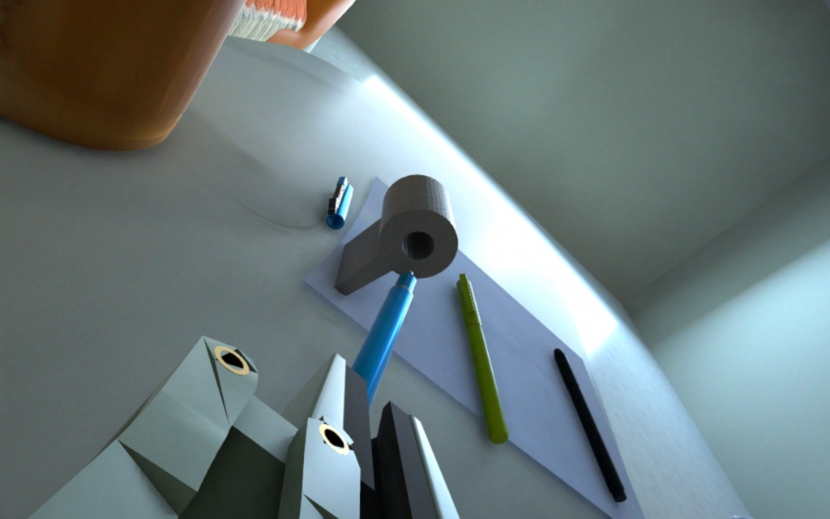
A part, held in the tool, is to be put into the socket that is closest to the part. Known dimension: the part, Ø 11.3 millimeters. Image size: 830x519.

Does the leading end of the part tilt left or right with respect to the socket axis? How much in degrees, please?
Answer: Right, 12°
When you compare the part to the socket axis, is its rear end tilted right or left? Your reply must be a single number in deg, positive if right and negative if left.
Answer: -12
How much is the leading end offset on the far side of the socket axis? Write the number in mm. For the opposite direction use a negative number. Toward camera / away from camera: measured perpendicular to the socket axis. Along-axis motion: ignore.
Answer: 9
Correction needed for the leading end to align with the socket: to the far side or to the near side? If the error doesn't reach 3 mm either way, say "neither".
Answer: Near side
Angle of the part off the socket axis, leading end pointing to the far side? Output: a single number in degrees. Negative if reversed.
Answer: 6
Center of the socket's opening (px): (418, 245)
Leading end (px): (411, 272)
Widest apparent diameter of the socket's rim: 32 px
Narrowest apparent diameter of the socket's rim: 28 px
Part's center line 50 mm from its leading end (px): (386, 328)
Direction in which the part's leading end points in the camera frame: [0.19, -0.42, 0.89]
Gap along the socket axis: 11 mm
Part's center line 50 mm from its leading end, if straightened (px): (411, 340)
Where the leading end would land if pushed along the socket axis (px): (411, 261)
